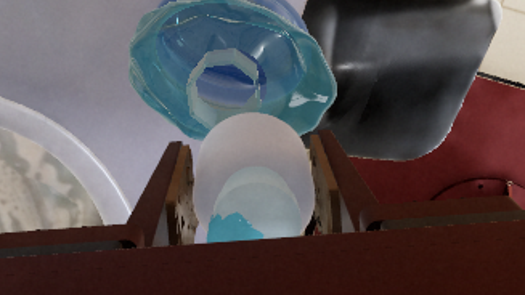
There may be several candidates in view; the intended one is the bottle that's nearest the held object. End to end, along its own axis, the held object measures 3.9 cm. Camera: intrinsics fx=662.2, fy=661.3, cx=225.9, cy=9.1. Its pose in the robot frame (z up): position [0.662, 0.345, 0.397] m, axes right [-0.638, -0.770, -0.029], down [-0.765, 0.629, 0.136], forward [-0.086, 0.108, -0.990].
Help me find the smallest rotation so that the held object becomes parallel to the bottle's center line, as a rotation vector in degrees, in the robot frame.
[1, 2, 0]
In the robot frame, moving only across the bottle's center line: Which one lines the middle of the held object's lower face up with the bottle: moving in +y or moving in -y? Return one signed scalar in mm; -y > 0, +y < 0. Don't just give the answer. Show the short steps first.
Move right ≈ -9.5 mm, along [-0.67, -0.75, 0.00]
Move away from the camera ≈ -9.9 mm, along [-0.75, 0.67, 0.00]
y: -9.5 × -0.75 + -9.9 × 0.67 = 0.5 mm
=> -0.5
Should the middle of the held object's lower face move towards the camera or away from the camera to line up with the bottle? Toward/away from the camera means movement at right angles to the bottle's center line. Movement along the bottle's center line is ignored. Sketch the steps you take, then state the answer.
Leading end at [252, 165], bottle at [223, 96]
Gap along the axis ≈ 34.8 mm
Pushed straight on, it lands at [251, 127]
Its miss has a component of 29.0 px away from the camera
Scale that way ≈ 2.93 px/mm
Offset = 29.0 / 2.93 = 9.9 mm
=> Towards
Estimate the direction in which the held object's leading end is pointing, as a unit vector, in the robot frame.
[0.03, -0.02, -1.00]
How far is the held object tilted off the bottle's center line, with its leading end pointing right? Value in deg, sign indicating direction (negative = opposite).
0
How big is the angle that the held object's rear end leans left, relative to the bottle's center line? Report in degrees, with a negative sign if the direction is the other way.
0
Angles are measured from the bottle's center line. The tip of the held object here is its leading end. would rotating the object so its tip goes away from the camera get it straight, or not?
yes
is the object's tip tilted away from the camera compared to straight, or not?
no
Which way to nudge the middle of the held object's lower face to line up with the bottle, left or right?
Left
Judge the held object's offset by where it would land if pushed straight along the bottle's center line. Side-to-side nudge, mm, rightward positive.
-9.5 mm
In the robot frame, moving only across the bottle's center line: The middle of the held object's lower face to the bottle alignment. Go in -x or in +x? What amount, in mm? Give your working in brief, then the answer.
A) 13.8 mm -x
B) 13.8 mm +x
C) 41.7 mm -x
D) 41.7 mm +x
Move right ≈ -9.5 mm, along [-0.67, -0.75, 0.00]
Move away from the camera ≈ -9.9 mm, along [-0.75, 0.67, 0.00]
x: -9.5 × -0.67 + -9.9 × -0.75 = 13.8 mm
=> B
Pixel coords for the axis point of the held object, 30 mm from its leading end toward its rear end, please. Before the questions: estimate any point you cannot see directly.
[254, 216]
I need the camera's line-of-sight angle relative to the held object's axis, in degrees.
23 deg
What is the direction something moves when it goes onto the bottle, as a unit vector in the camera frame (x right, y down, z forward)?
[0.03, -0.14, 0.99]
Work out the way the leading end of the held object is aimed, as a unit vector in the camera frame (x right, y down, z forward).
[0.02, -0.17, 0.99]
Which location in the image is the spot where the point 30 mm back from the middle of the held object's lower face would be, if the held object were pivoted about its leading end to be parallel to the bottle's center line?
[253, 213]
